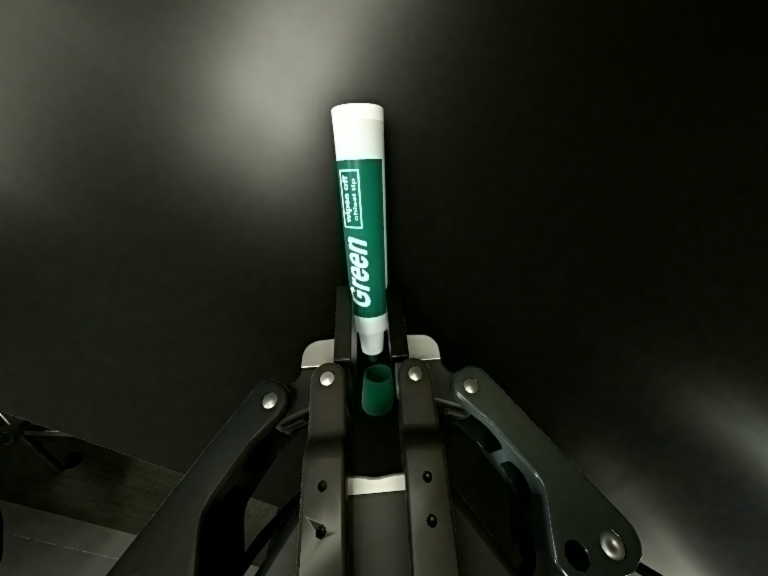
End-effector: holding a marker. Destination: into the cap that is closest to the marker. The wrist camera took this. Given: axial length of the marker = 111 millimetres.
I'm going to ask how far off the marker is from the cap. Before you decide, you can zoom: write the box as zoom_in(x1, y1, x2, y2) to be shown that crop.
zoom_in(310, 290, 440, 420)
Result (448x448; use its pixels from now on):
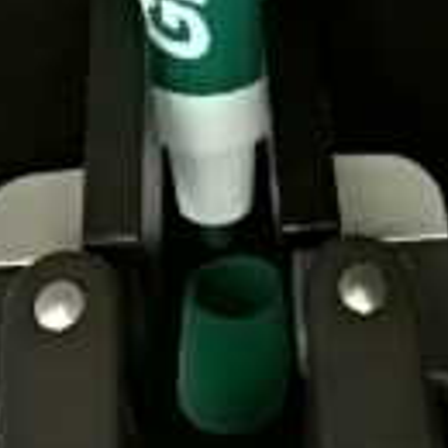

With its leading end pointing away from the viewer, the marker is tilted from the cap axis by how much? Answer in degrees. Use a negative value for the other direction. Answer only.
0

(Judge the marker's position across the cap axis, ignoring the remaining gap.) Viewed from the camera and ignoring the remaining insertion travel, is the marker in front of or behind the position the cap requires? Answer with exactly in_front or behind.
in_front
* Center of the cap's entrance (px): (236, 287)
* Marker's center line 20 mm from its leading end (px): (211, 129)
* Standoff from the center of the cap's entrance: 11 mm
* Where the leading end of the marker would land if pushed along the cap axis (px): (220, 297)
